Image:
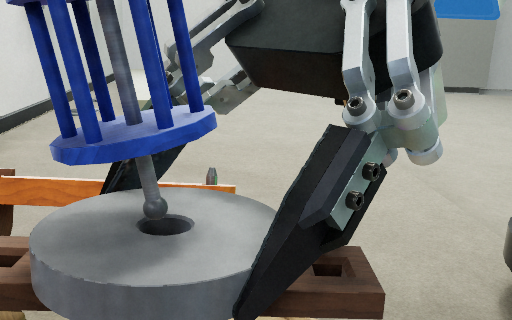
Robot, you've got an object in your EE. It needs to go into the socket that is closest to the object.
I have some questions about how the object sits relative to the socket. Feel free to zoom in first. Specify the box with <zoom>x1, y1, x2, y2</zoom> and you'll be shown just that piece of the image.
<zoom>90, 120, 220, 250</zoom>
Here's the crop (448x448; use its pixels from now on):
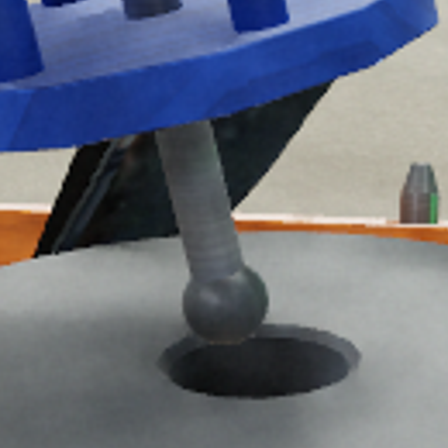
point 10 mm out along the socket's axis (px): (259, 257)
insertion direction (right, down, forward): [-0.04, 0.97, 0.25]
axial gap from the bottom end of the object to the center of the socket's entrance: 1 mm
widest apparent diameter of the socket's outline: 190 px
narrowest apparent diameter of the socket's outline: 70 px
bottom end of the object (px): (235, 340)
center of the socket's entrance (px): (259, 359)
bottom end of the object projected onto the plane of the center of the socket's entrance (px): (235, 350)

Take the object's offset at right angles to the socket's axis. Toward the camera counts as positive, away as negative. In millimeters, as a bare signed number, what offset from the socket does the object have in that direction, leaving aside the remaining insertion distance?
-2

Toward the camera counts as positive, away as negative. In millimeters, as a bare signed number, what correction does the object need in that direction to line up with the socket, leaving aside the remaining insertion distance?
2

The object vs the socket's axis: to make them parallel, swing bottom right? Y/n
no
